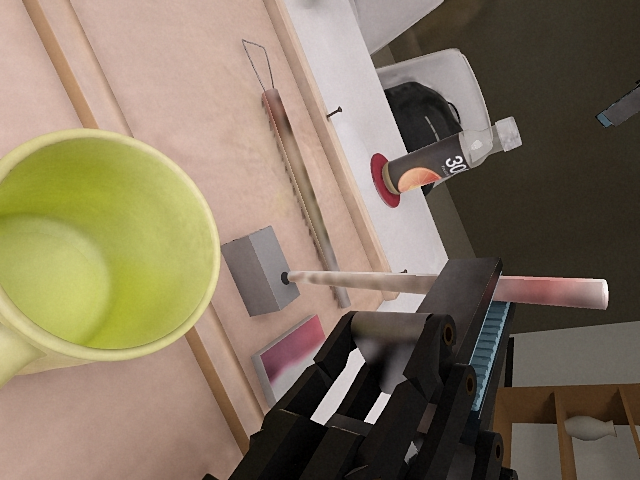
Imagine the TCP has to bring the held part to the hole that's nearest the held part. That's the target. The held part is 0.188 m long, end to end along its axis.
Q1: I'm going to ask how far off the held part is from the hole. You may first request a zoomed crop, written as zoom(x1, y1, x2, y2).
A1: zoom(230, 220, 330, 320)
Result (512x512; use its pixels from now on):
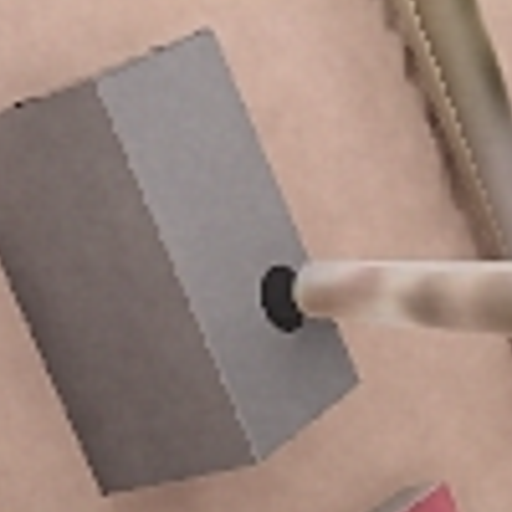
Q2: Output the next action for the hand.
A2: Swing the held part's back end 11° up in the image and 15° away from the camera, pivoting on its leading end. Move the held part 0.5 mm away from the camera. Then slide it straight in.
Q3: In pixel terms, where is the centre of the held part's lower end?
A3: (317, 289)
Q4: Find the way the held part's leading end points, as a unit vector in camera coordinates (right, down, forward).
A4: [-0.66, 0.04, 0.75]
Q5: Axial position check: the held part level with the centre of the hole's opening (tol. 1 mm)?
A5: No
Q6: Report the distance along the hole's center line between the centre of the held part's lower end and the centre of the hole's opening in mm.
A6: 6.9 mm
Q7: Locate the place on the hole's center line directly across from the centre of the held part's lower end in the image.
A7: (319, 289)
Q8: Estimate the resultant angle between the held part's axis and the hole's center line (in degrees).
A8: 18°
